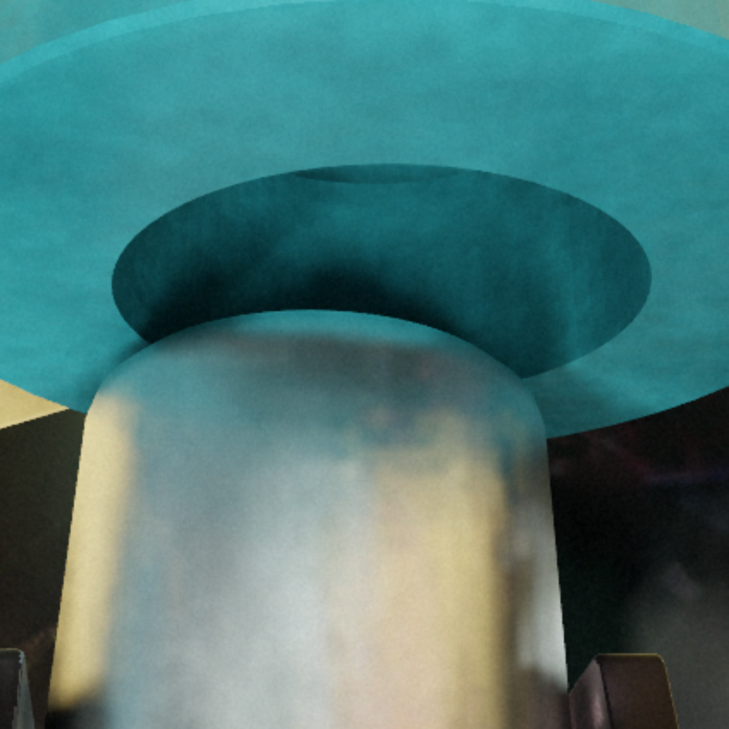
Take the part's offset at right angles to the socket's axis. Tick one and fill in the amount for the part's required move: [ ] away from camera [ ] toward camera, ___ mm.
Toward camera, 23.0 mm

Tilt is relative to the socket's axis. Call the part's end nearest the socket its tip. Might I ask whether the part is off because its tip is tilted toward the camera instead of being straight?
No

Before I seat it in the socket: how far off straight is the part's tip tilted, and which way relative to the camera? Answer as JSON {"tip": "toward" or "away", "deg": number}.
{"tip": "away", "deg": 5}

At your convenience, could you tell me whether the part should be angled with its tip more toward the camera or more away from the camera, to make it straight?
Toward

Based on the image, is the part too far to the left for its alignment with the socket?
Yes

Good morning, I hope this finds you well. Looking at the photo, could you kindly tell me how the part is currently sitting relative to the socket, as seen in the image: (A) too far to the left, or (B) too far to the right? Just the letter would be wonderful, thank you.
A

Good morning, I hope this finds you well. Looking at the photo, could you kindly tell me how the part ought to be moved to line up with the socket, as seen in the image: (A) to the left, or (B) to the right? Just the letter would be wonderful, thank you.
B
